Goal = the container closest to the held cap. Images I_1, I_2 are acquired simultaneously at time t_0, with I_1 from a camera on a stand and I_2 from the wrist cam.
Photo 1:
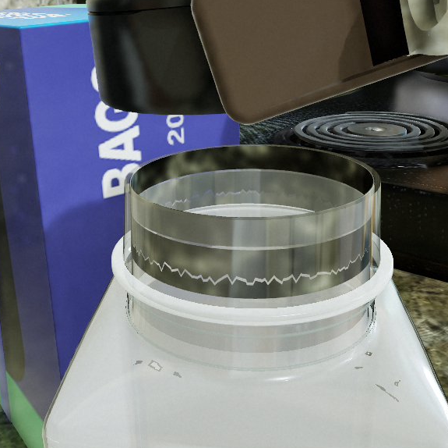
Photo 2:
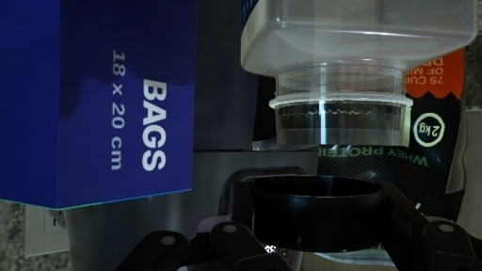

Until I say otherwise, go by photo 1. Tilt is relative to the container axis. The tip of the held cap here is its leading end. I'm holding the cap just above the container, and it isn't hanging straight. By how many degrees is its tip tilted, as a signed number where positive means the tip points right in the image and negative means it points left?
3.3°

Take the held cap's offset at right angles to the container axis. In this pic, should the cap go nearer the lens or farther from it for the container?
Nearer

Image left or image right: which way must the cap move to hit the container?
Image right

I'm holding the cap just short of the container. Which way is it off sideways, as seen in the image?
Left.
